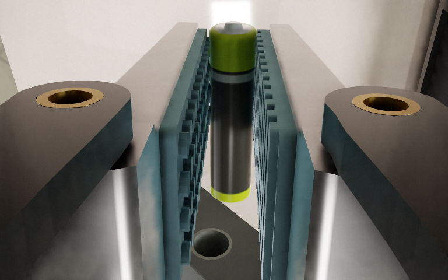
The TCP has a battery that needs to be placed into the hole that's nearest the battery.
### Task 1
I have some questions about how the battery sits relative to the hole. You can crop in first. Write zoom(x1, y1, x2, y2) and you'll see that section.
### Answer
zoom(120, 20, 380, 280)
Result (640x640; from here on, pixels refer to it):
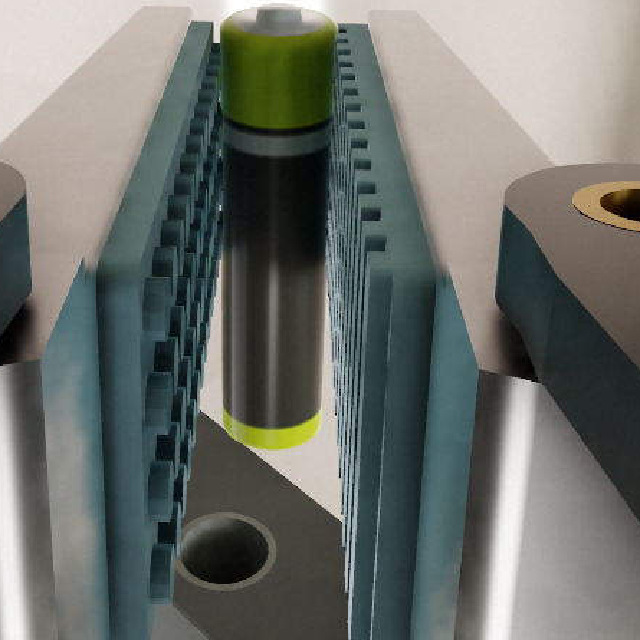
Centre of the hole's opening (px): [224, 550]
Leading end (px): [271, 424]
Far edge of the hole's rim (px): [224, 518]
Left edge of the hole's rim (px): [179, 550]
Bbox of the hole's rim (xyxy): [179, 518, 268, 583]
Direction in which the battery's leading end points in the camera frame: [-0.01, 0.86, 0.51]
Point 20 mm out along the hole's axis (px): [221, 427]
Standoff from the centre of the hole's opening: 28.7 mm
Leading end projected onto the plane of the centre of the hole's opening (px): [270, 609]
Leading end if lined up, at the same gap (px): [219, 368]
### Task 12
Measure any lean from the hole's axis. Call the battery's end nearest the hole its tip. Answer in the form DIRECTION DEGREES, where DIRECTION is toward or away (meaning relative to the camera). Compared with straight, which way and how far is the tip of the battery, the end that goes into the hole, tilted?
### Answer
toward 4.4
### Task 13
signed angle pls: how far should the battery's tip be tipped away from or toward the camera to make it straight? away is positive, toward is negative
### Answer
+4.4°
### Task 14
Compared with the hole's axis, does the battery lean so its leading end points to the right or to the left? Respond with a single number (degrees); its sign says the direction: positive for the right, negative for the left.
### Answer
-0.6
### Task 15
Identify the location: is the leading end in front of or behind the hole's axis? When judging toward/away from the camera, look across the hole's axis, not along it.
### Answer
In front
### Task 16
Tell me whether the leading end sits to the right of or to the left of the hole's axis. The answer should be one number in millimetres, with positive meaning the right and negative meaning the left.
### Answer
5.5
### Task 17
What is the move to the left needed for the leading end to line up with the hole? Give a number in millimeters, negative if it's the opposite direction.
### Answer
5.5
